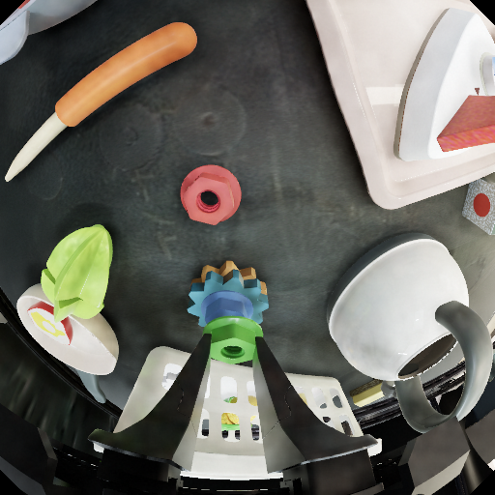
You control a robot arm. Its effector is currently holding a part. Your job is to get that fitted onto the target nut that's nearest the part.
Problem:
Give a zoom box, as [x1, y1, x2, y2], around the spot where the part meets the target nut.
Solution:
[180, 280, 280, 380]
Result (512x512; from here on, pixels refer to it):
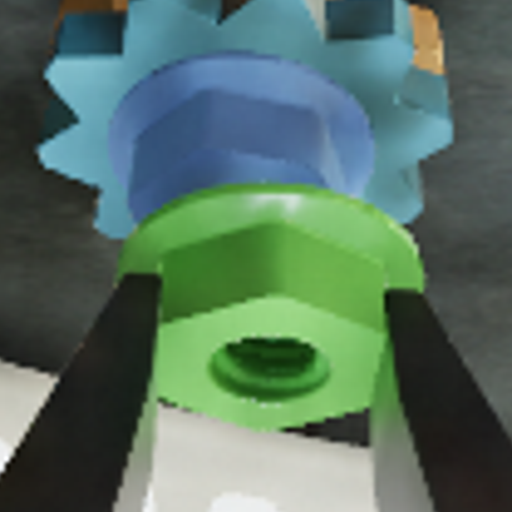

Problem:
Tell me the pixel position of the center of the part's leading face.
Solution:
(270, 278)

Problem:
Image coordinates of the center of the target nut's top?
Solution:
(237, 223)

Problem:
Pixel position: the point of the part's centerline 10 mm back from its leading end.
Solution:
(269, 353)

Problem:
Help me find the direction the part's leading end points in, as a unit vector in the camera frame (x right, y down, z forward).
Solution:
[-0.04, -0.52, 0.85]

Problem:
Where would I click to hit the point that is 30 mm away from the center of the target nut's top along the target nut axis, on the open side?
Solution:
(228, 442)

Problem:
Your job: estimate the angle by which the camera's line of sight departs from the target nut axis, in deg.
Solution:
50.2 degrees

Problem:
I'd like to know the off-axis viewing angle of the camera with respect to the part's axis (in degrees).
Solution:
53.0 degrees

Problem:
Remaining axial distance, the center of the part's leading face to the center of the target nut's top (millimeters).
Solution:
10.4 mm

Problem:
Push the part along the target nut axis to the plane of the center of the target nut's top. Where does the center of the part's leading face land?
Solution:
(271, 208)

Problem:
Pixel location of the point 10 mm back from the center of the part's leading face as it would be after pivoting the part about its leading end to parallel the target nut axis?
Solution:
(268, 353)

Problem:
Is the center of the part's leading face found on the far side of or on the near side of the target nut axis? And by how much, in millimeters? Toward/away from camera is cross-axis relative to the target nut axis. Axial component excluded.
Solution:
Near side, 2.9 mm

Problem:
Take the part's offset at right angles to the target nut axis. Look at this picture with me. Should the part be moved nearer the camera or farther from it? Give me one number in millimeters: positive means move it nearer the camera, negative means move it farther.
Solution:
-2.9 mm

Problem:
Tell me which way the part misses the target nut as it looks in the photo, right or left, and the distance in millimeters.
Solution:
Right, 3.9 millimeters

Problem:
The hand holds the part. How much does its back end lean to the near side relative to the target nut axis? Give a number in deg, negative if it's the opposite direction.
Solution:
-0.1

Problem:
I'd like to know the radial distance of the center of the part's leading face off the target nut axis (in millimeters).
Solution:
4.9 mm
